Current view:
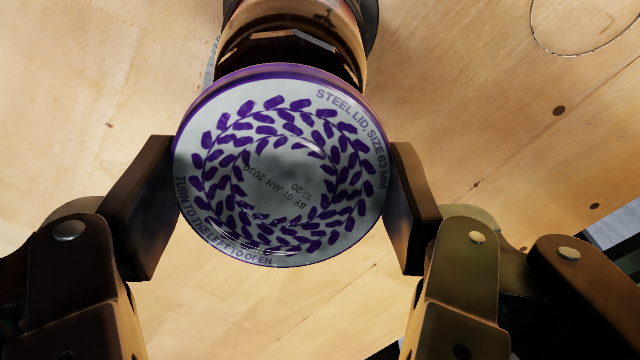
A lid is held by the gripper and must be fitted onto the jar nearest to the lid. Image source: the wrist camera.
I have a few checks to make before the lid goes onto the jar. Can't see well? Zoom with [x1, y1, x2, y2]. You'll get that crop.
[110, 0, 450, 340]
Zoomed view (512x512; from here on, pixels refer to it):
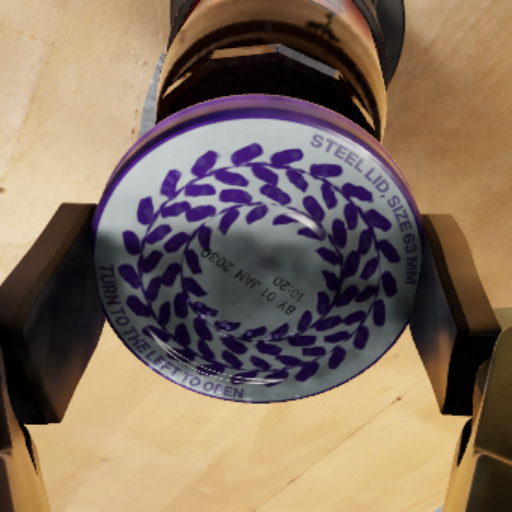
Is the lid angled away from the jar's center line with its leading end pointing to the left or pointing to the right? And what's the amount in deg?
left, 2°
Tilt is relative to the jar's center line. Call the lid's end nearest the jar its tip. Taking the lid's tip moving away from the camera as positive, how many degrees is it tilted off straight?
9°
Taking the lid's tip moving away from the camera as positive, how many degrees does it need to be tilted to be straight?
-9°
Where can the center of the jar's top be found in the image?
[264, 170]
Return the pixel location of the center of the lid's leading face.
[262, 258]
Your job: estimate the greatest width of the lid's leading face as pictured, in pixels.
325 px
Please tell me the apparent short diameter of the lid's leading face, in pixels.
286 px
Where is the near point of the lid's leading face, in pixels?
[286, 95]
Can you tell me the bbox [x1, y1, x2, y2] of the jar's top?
[149, 53, 376, 259]
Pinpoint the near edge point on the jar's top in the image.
[280, 52]
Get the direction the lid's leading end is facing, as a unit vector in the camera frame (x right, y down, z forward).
[-0.07, -0.50, 0.86]
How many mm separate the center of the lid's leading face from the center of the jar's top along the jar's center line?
37.1 mm
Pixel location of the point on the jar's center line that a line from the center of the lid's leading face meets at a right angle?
[250, 254]
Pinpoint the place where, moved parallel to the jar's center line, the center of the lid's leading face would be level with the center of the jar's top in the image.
[274, 173]
